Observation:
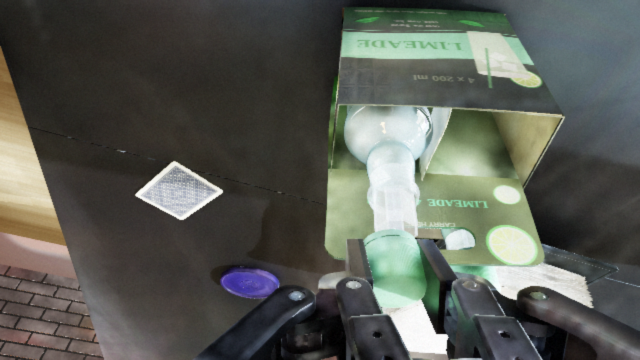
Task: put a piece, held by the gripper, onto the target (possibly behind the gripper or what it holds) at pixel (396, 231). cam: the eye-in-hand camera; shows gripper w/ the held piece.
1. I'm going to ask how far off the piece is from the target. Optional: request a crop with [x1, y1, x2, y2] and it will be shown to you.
[320, 190, 460, 330]
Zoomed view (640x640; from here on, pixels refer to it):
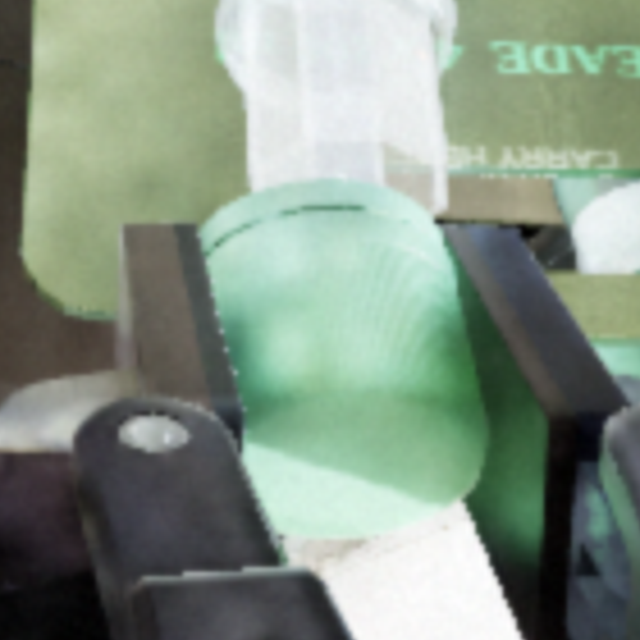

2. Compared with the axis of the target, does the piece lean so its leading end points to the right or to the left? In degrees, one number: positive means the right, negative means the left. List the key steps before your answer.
Leading end at x=313, y=262
20 mm back along its center line: x=343, y=443
If it were straight, that would be at x=327, y=457
The difference has a component of 17.8 px to the right
At about 11.52 px/mm, that's 17.8 / 11.52 = 1.5 mm
Its tail end leans asin(1.5 / 20) = 4° that way, so its leading end points to the left
Answer: -4

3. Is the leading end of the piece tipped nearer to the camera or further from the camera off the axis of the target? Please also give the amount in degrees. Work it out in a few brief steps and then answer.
If it were straight, the piece would be seen about 58° from end-on
It's seen about 52° from end-on
Its tail end leans 58 - 52 = 6° nearer to the camera, so its leading end points further from the camera
Answer: Further, 6°
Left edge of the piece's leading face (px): x=185, y=275
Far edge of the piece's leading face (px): x=321, y=338
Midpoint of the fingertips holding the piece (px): x=309, y=318
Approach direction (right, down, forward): [0.06, -0.75, 0.66]
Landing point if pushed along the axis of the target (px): x=308, y=191
